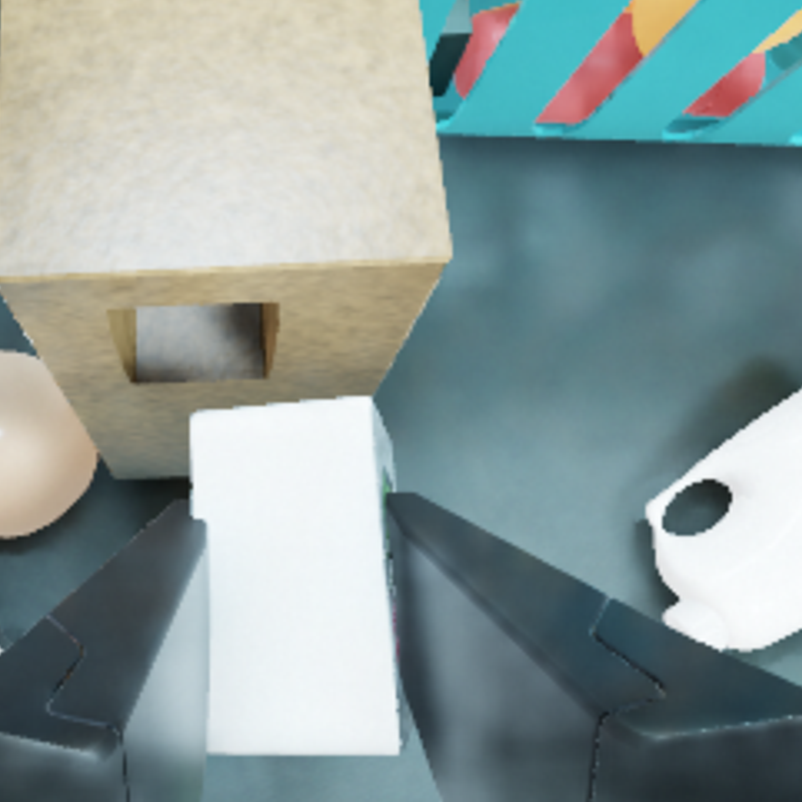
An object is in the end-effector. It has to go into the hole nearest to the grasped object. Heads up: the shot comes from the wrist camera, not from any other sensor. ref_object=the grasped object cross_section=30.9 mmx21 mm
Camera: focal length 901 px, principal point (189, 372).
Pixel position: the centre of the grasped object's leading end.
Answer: (300, 426)
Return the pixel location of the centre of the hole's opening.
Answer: (196, 348)
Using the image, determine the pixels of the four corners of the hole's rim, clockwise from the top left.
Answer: (102, 309), (282, 300), (270, 378), (129, 384)
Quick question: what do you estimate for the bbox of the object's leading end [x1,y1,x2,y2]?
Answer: [188, 391, 391, 452]
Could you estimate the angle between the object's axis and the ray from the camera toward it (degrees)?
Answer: 78.7°
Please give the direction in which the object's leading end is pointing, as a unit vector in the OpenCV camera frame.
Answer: [-0.03, -0.97, 0.26]
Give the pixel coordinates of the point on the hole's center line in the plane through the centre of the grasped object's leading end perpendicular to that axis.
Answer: (200, 450)
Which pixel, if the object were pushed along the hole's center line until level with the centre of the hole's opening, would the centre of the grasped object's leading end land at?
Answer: (292, 316)
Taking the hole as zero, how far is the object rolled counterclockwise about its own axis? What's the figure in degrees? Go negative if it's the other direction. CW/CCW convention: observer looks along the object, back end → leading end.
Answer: 14.3
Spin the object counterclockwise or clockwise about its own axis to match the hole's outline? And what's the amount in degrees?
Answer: clockwise, 14.3°
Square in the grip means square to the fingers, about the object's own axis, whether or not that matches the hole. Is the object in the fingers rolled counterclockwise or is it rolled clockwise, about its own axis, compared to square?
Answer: counterclockwise
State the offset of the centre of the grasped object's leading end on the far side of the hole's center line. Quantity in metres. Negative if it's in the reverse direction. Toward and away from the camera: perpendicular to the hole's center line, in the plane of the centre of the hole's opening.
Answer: -0.0103
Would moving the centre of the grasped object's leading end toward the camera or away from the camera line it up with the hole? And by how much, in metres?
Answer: away, 0.0103 m
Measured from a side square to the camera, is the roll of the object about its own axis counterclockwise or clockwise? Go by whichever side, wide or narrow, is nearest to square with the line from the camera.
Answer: counterclockwise
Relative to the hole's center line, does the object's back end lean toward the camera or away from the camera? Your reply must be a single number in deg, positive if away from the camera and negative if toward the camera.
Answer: 2.7
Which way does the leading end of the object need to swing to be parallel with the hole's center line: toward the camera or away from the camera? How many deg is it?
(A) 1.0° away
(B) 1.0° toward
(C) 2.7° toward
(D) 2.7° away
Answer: D
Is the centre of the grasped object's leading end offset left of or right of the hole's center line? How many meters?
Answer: right, 0.0132 m
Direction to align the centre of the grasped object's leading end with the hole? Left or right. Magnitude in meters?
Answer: left, 0.0132 m
